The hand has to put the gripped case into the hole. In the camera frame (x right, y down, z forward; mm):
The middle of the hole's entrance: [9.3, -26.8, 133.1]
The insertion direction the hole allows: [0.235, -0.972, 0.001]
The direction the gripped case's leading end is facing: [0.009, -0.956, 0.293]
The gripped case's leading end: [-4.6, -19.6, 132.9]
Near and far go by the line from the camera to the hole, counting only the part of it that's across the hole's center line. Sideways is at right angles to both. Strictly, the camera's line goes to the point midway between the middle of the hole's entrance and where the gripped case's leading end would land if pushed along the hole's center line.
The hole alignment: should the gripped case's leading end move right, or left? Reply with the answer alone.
Right
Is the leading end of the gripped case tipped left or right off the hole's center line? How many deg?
12° left
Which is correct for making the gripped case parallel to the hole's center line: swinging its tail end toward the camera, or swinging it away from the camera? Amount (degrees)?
18° away
